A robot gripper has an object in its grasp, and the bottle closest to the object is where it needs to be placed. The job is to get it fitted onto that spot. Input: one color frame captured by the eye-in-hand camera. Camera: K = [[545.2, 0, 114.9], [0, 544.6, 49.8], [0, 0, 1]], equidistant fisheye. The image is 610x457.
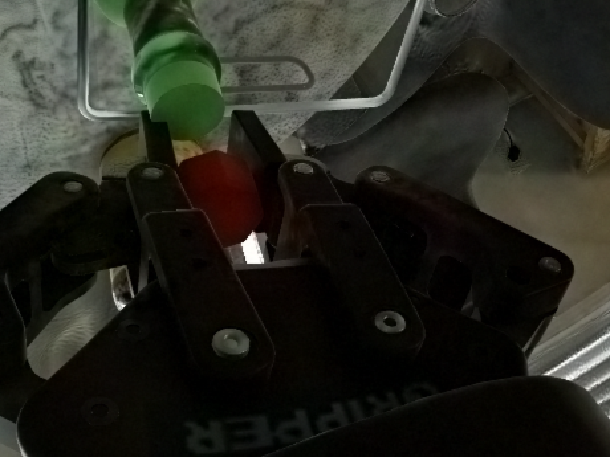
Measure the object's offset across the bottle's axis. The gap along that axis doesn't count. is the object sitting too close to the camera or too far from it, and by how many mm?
too far from the camera, 9.2 mm
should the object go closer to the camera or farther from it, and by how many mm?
closer to the camera, 9.2 mm
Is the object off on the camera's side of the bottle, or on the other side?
the other side
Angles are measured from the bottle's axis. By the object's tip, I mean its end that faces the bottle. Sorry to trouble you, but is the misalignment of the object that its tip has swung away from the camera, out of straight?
Yes
